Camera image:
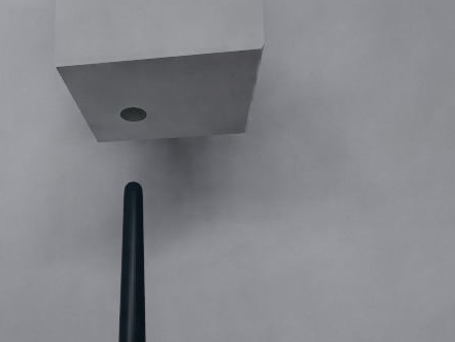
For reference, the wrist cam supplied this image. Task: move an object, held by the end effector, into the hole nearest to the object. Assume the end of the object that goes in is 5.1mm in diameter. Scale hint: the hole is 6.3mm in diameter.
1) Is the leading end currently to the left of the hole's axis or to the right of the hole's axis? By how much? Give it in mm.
0 mm

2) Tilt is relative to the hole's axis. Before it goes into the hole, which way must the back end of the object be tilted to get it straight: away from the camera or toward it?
The back end must be tilted 2° away from the camera.

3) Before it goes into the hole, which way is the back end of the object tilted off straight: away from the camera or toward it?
The back end is tilted 2° toward the camera.

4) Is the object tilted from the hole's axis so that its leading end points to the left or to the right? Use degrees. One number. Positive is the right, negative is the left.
0

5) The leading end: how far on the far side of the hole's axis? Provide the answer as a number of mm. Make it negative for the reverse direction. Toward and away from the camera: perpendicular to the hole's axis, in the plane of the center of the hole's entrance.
2

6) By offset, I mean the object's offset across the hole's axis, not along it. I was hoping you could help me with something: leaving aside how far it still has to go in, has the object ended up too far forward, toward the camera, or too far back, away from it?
back

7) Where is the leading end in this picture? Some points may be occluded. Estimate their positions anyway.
[133, 182]

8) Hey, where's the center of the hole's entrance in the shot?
[133, 114]

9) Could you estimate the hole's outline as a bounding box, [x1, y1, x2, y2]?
[120, 107, 146, 121]

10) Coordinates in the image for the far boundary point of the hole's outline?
[133, 121]

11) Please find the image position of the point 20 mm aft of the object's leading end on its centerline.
[132, 265]

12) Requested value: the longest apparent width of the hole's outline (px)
26 px

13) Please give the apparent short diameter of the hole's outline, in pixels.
14 px

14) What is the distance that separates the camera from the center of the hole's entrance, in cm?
10.4 cm

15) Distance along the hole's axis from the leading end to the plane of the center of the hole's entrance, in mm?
16 mm

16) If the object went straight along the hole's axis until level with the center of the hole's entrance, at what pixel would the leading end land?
[133, 120]
